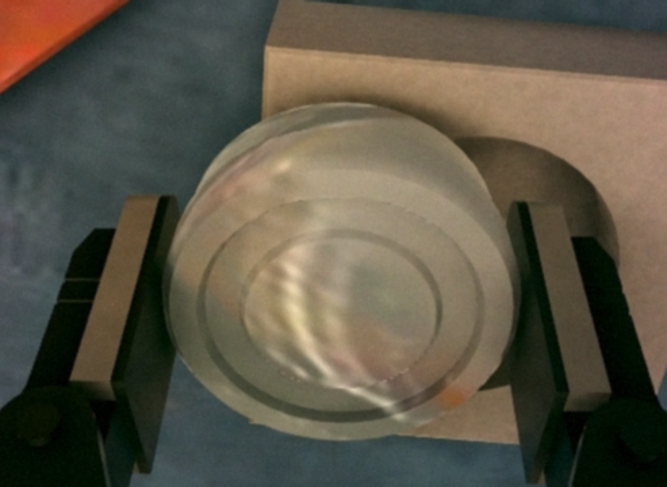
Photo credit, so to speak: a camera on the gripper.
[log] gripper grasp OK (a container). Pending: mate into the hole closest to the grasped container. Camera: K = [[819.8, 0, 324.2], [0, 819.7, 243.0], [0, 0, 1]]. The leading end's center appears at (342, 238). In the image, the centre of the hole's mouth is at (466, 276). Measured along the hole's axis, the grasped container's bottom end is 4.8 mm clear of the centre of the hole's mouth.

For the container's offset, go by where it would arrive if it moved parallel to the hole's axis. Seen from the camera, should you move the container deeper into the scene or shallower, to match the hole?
Deeper

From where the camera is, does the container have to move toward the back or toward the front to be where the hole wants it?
back

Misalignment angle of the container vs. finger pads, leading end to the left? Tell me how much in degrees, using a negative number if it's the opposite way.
0

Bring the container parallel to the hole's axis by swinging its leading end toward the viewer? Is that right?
No
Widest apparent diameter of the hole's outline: 305 px
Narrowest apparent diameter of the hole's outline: 253 px
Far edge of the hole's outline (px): (474, 391)
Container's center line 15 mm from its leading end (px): (340, 291)
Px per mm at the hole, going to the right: 5.6
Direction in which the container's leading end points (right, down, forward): [0.03, -0.55, 0.83]
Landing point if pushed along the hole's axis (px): (342, 224)
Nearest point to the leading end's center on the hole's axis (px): (469, 290)
